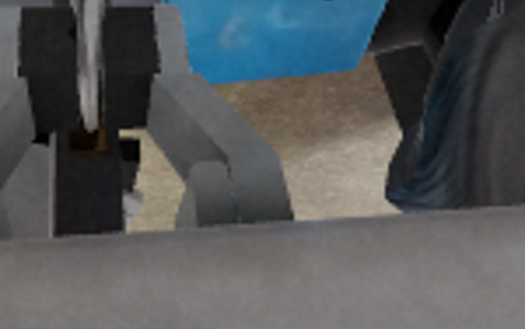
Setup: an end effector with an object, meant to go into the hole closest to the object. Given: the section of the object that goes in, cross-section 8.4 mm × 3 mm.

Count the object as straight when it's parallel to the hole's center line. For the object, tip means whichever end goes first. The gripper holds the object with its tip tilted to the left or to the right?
The tip is tilted to the right.
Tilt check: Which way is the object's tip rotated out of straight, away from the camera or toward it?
The tip is rotated 5° away from the camera.
